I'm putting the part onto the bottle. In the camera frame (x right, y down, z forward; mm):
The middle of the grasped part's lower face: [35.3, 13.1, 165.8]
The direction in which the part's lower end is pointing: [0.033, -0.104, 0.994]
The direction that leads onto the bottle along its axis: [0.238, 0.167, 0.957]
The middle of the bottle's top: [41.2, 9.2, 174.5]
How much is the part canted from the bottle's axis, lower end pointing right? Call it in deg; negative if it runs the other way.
-11
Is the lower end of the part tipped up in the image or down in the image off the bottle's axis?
up
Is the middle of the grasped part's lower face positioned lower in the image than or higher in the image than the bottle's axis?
lower
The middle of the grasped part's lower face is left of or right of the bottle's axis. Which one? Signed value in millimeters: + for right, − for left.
-4
